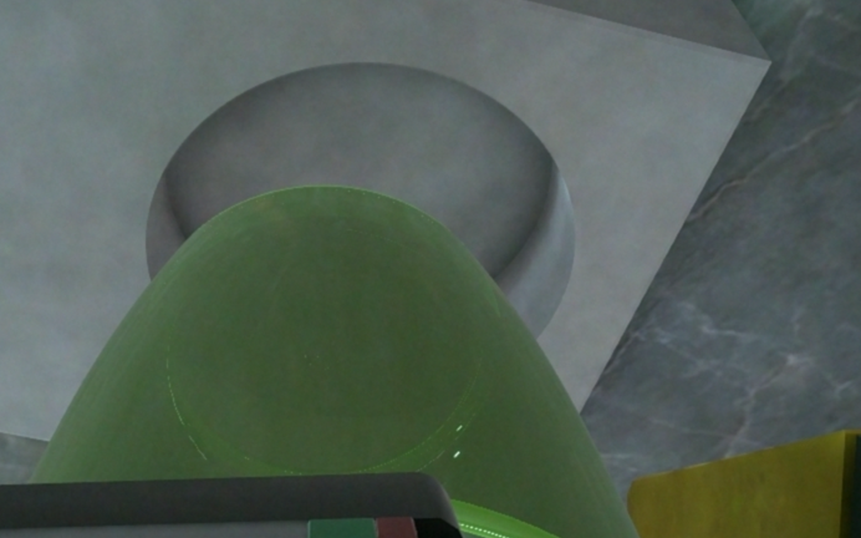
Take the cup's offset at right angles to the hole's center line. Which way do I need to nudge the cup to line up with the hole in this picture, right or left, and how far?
Right, 6 mm
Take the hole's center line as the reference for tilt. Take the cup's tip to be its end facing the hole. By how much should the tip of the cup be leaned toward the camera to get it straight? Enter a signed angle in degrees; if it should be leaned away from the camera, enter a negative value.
7°
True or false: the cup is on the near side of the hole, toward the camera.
False
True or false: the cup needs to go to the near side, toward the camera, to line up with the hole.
True
